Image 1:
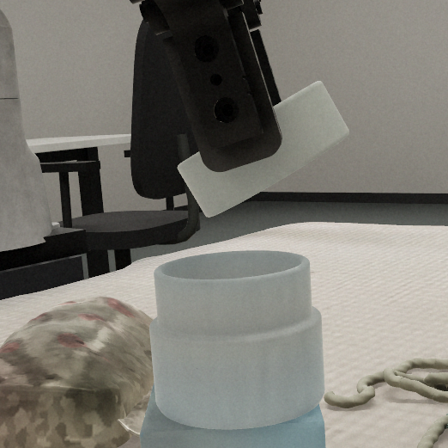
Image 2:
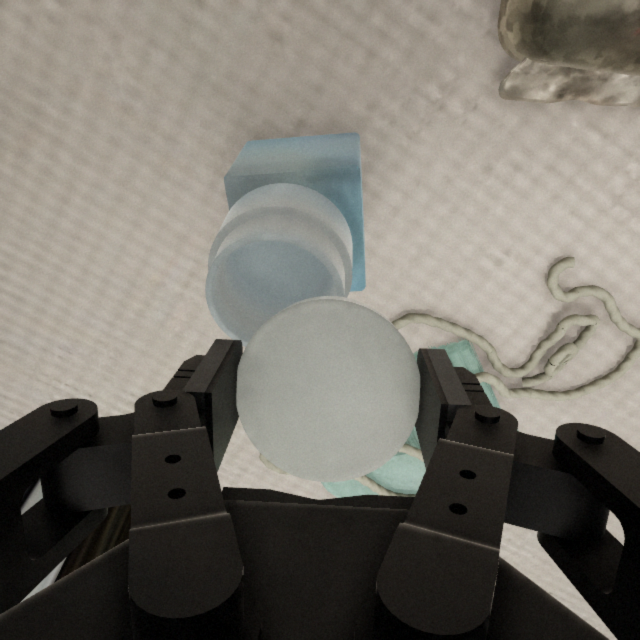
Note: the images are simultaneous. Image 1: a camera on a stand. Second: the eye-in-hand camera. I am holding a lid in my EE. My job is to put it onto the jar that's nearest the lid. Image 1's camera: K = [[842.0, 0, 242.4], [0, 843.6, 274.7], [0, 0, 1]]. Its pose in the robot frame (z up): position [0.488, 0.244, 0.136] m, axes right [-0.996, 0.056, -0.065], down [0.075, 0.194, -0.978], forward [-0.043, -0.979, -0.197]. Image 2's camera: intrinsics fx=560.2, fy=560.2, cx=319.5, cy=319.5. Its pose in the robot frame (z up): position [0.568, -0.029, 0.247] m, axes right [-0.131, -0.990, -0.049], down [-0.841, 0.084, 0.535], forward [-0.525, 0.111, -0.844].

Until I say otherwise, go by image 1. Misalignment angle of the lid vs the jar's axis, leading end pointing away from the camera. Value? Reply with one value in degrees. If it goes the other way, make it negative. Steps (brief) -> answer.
If it were straight, the lid would be seen about 85° from end-on
It's seen about 87° from end-on
Its rear end leans 87 - 85 = 2° away from the camera, so its leading end points towards the camera
So: -2

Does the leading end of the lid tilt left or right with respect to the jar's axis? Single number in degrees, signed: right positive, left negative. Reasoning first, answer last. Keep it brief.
Leading end at (277, 175)
10 mm back along its center line: (261, 147)
If it were straight, that would be at (276, 142)
The difference has a component of 15.0 px left
At about 3.32 px/mm, that's 15.0 / 3.32 = 4.5 mm
Its rear end leans asin(4.5 / 10) = 27° that way, so its leading end points right
So: 27

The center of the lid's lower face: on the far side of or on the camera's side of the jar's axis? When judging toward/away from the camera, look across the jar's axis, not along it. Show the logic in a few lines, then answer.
Image 1: leading end at (277, 175), jar at (231, 263)
Image 2: leading end at (329, 379), jar at (274, 298)
Let g be the gap along the axis, d the offset away from image 1's camera, and s the offset to the right in image 1
s ≈ 15.3 mm
In image 1 it looks 25.7 mm out along the axis: 0.98 g + 0.18 d - 0.01 s = 25.7
In image 2 it looks 21.5 mm across the axis (right is positive): 0.95 d + 0.31 s = 21.5
Solving: g = 23.1 mm, d = 17.6 mm
So: far side
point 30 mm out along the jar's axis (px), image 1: (224, 159)
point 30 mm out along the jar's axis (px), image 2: (261, 353)
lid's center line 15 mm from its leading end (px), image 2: (327, 390)
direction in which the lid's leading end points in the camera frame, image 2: [0.05, -0.09, 0.99]
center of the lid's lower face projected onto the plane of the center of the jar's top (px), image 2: (331, 336)
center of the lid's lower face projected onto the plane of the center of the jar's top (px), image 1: (282, 250)
